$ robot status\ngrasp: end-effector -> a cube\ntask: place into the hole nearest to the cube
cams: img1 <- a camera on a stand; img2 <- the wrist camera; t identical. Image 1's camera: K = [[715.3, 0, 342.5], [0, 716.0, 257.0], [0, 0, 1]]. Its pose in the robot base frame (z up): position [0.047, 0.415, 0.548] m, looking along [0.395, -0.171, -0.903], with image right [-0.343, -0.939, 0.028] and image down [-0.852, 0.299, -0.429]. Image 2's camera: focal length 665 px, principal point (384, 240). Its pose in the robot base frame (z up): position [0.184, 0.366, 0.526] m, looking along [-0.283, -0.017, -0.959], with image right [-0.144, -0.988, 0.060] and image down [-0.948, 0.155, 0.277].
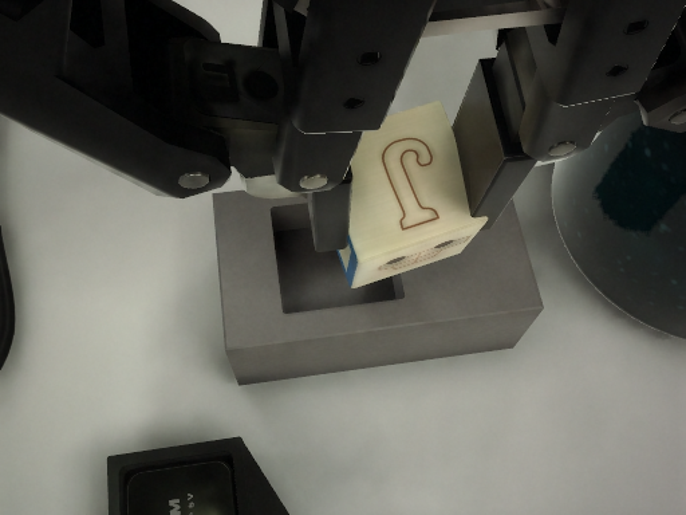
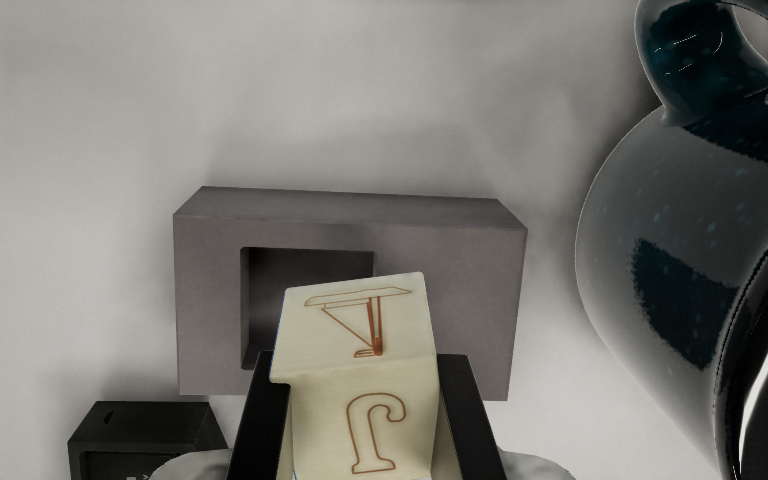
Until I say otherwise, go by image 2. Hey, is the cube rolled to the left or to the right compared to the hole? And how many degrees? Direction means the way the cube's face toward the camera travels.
left, 11°
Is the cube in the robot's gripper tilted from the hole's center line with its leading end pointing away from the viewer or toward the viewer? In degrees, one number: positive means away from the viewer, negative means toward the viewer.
-12
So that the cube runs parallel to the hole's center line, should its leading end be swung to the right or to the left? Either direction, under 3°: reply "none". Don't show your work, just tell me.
none
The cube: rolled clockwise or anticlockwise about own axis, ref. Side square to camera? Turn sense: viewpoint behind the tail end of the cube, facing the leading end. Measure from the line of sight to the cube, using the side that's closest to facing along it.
anticlockwise
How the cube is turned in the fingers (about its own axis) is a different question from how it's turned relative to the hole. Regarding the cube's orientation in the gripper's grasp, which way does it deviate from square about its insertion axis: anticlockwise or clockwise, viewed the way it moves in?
Anticlockwise
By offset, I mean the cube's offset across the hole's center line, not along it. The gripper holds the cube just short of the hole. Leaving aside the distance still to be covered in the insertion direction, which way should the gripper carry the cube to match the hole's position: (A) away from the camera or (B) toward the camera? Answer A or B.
A
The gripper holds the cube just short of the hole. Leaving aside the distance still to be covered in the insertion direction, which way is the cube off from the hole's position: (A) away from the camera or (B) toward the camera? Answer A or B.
B
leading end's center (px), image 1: (386, 217)
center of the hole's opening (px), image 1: (335, 251)
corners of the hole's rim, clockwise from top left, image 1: (269, 207), (384, 193), (405, 298), (282, 314)
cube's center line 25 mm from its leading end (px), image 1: (398, 185)
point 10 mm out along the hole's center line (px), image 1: (336, 234)
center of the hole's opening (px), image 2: (307, 312)
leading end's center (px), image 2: (362, 333)
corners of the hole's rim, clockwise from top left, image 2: (240, 246), (377, 251), (370, 373), (240, 370)
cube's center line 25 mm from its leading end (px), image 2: (363, 412)
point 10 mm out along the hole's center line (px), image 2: (305, 328)
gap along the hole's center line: 14 mm
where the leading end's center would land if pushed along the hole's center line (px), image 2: (361, 310)
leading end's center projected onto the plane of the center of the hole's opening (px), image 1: (382, 242)
